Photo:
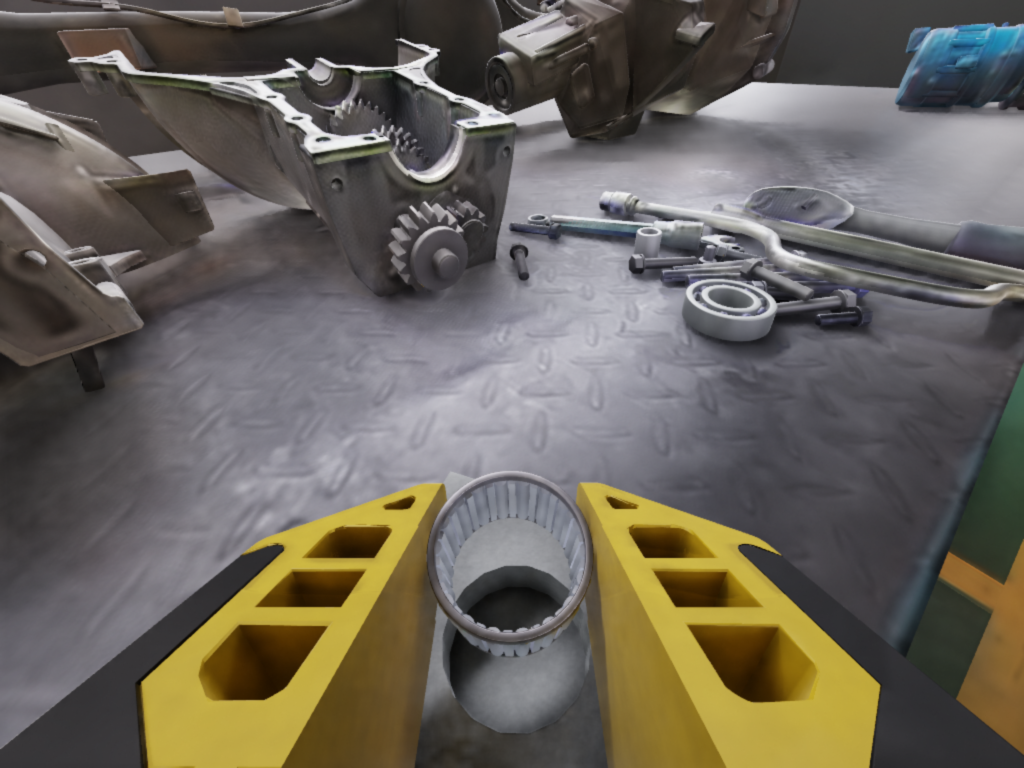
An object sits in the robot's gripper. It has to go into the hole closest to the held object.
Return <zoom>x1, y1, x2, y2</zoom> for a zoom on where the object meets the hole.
<zoom>370, 428, 710, 768</zoom>
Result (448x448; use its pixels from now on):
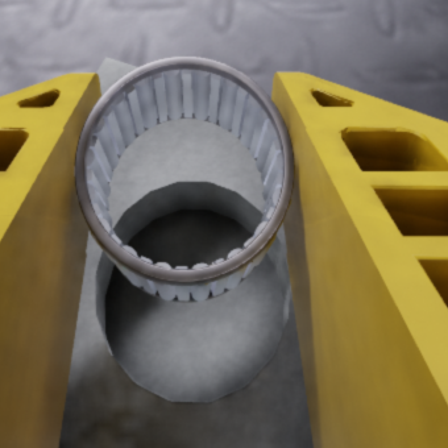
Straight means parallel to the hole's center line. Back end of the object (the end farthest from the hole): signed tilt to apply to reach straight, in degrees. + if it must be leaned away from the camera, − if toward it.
10°
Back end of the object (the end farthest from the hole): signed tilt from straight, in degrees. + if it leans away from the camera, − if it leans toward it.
-10°
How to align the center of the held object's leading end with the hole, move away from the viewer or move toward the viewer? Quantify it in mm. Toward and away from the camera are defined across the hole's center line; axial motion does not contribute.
toward, 8 mm
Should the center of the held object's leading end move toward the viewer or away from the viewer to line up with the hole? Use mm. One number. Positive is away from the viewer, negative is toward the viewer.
-8
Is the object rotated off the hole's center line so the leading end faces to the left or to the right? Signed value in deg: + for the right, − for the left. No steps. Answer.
0
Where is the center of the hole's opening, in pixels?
[192, 276]
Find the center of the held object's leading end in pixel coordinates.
[186, 196]
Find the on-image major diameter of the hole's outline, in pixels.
223 px
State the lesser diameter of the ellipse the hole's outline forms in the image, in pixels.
194 px
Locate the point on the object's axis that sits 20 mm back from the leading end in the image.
[184, 159]
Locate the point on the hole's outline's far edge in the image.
[185, 180]
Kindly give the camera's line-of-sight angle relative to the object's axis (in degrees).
15°
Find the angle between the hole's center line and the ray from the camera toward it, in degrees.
18°
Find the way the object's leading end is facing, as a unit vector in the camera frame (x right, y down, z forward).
[0.02, 0.64, 0.77]
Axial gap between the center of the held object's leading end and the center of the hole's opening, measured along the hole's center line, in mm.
16 mm
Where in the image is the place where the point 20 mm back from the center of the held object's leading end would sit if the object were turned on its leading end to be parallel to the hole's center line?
[182, 137]
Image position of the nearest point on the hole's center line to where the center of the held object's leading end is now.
[189, 242]
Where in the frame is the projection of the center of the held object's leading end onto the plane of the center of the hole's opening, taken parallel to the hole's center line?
[189, 234]
